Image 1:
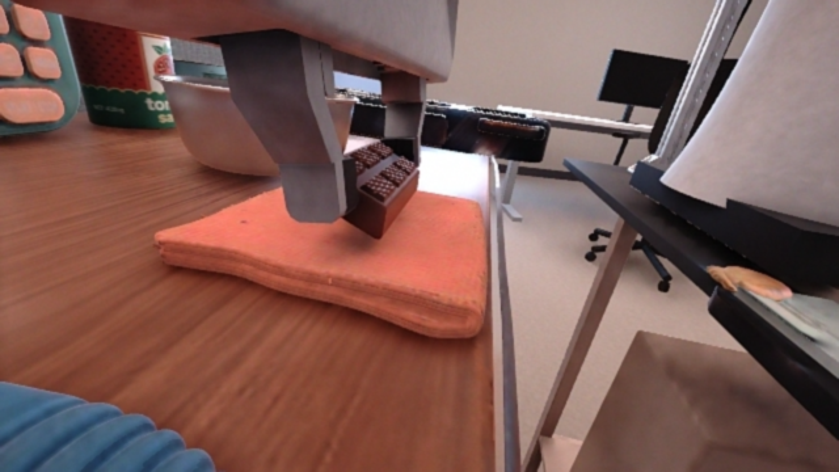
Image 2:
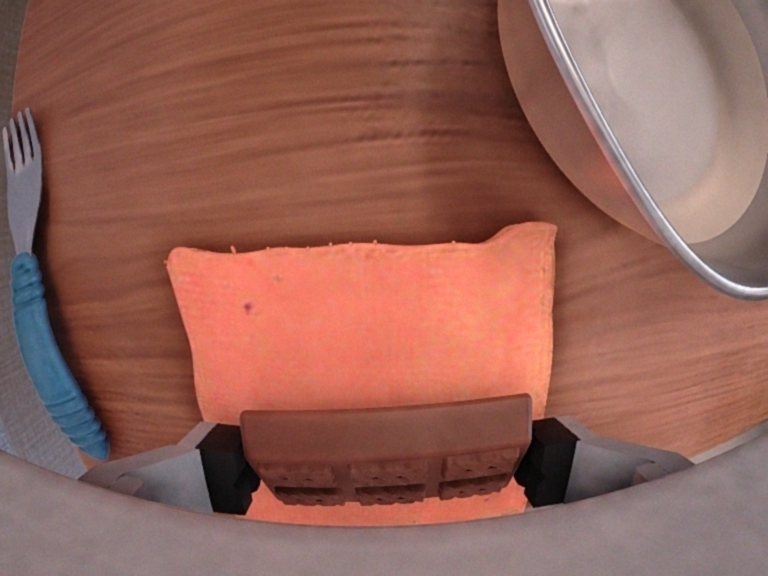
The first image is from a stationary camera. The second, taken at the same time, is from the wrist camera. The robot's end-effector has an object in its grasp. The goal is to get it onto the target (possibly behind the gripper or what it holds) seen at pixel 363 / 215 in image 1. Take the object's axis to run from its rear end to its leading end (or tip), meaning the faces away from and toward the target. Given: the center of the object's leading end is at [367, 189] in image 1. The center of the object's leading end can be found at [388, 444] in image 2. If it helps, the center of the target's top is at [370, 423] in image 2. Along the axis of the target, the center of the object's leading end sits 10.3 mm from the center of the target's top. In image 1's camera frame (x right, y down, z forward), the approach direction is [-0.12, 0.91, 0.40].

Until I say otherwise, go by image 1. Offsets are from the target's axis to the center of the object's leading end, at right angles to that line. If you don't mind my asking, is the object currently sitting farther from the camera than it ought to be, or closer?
farther

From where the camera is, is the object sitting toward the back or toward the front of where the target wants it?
back

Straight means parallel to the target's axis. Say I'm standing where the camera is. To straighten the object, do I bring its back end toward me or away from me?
Away

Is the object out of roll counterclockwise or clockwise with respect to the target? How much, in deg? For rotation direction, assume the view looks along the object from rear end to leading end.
0°

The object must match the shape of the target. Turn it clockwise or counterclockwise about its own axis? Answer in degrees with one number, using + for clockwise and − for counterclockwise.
0

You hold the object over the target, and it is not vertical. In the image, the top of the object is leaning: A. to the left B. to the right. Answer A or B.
B

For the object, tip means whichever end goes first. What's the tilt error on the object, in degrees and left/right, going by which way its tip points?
22° left
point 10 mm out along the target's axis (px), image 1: [364, 193]
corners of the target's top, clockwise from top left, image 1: [144, 238], [308, 171], [487, 202], [486, 311]
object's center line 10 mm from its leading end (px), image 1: [378, 169]
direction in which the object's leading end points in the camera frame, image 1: [-0.50, 0.76, 0.42]
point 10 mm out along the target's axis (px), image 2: [370, 445]
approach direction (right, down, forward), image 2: [-0.01, -0.24, 0.97]
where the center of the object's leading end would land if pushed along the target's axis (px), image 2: [387, 421]
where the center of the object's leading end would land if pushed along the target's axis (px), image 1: [366, 211]

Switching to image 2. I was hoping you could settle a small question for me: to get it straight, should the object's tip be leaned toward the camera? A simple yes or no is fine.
No

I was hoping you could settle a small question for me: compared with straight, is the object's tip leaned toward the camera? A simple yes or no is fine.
Yes

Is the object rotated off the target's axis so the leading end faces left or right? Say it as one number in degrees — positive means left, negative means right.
1
